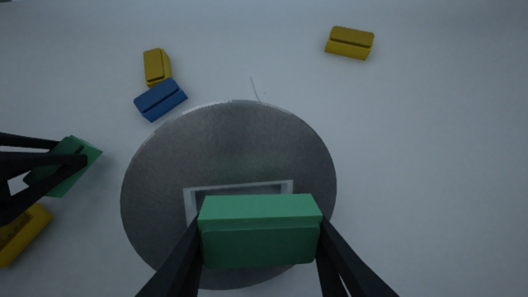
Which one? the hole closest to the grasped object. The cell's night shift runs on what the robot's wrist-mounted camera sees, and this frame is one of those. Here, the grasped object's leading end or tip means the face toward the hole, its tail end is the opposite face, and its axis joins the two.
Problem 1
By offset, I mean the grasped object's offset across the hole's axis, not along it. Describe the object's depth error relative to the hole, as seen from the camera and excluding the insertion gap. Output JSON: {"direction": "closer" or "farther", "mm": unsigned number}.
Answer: {"direction": "closer", "mm": 4.4}

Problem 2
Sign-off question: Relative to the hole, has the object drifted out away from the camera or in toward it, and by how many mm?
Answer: In toward the camera, 4.4 mm

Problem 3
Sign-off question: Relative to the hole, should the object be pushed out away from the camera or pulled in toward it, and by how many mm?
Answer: Out away from the camera, 4.4 mm

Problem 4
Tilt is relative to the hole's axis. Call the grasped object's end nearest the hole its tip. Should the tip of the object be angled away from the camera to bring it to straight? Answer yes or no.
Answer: yes

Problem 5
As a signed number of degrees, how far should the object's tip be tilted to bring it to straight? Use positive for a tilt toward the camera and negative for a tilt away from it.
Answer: -5°

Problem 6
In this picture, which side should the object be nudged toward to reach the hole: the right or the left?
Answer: It should be nudged toward the left.

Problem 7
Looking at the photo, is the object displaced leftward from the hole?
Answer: No

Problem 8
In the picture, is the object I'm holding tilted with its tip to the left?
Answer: No
